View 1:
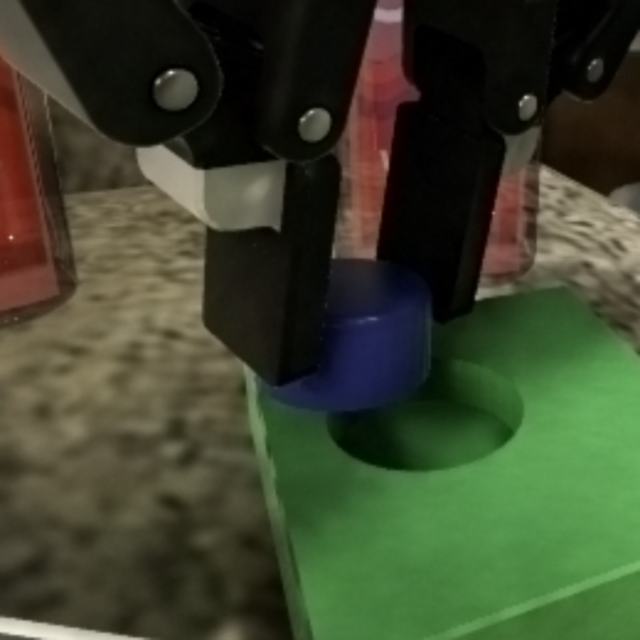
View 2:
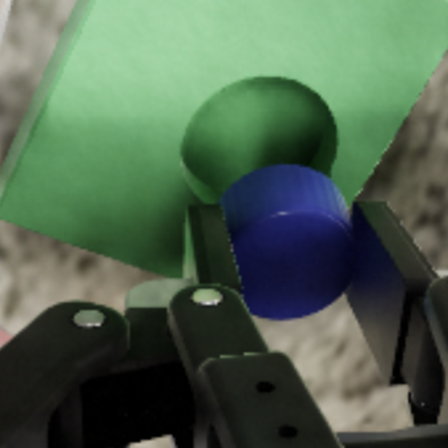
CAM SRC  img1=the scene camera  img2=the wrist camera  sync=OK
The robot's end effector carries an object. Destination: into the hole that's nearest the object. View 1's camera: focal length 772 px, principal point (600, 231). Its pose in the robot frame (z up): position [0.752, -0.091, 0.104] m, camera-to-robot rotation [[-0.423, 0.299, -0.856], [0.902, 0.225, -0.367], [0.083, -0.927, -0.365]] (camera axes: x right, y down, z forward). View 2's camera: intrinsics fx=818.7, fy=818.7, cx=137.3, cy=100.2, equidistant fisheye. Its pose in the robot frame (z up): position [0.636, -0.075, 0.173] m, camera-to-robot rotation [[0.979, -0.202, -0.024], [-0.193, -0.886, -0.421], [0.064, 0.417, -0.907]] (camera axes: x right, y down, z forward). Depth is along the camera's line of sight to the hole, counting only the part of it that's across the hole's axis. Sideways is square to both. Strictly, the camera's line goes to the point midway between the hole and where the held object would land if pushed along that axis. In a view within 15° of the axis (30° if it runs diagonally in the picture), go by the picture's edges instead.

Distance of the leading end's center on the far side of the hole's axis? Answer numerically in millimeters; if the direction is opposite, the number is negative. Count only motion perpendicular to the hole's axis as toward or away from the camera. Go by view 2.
17.6

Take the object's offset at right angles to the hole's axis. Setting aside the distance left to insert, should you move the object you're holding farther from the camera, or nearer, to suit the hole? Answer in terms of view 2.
Nearer

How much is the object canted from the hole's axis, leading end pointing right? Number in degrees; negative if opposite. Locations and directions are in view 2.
4

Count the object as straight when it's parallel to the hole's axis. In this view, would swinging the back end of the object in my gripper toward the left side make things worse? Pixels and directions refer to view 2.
Yes
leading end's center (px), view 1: (344, 367)
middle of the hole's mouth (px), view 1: (427, 408)
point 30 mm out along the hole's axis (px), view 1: (427, 256)
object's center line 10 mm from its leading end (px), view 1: (345, 318)
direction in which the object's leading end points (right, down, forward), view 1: [-0.11, 0.95, 0.30]
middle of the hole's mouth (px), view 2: (260, 150)
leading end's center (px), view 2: (279, 224)
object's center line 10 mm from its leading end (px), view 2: (286, 250)
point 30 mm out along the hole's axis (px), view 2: (292, 226)
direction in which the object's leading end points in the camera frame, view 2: [0.01, -0.43, 0.90]
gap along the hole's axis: 3.4 mm
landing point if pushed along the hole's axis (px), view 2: (276, 215)
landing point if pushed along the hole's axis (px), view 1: (345, 383)

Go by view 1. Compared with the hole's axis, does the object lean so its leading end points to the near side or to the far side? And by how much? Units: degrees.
near side, 3°
